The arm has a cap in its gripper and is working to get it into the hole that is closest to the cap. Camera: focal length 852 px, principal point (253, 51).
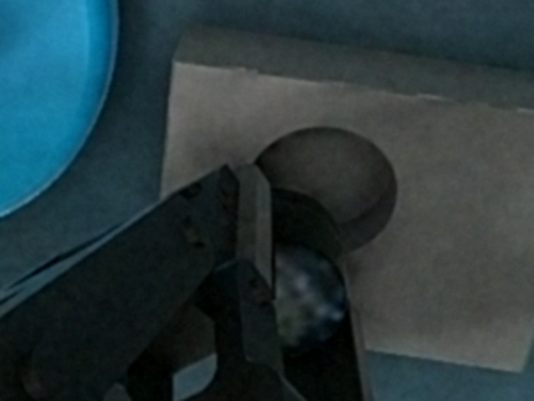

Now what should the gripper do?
Shift the cap 9.4 mm to the right and 12.6 mm toward the viewer. Then guide it straight in.
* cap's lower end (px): (272, 244)
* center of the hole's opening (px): (319, 194)
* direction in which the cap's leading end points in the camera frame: [0.04, -0.42, 0.91]
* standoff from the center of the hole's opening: 1.5 mm
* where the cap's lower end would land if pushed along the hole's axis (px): (273, 240)
